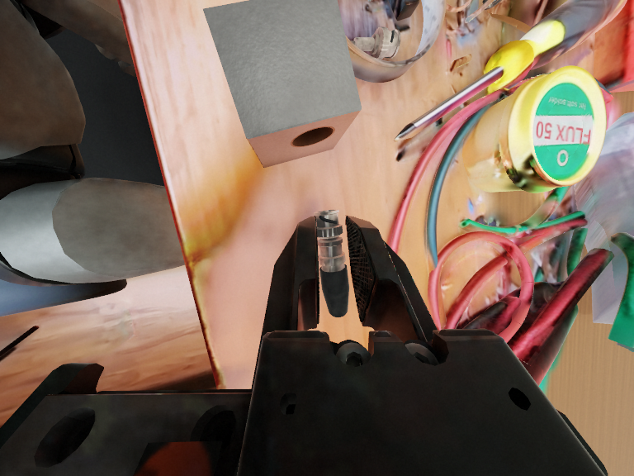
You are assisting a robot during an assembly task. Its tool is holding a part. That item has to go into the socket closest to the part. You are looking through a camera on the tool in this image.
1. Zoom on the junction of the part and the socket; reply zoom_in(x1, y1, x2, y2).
zoom_in(220, 80, 450, 310)
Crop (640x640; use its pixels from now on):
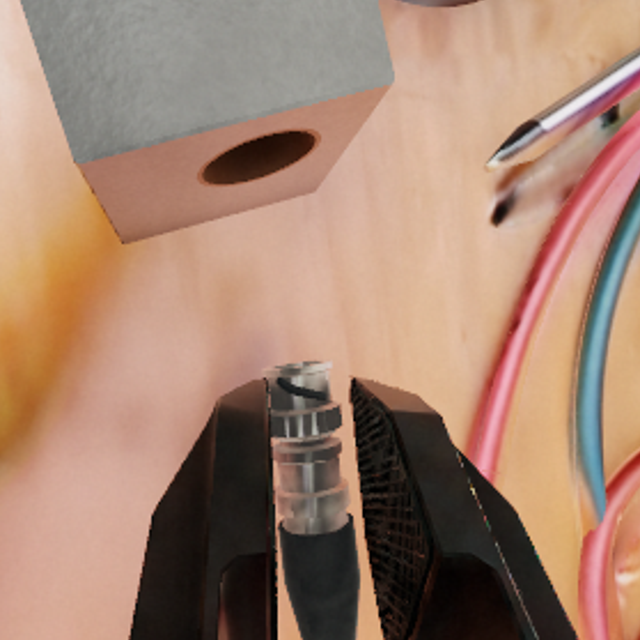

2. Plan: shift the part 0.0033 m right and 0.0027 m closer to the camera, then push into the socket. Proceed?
No. Tilt the part's back end 9° right, pivoting on its leading end. Then make that move, and slide it straight in.

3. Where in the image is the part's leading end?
[296, 364]

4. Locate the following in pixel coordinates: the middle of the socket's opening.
[258, 160]

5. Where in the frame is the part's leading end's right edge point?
[331, 360]

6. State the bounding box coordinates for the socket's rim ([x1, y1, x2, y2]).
[202, 131, 315, 184]

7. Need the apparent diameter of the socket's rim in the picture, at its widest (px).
120 px

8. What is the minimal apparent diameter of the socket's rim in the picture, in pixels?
38 px

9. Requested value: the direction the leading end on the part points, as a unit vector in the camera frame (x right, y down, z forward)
[-0.13, -0.97, -0.20]

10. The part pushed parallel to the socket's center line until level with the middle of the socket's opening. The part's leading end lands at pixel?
[241, 171]

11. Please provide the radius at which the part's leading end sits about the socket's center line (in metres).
0.0042 m
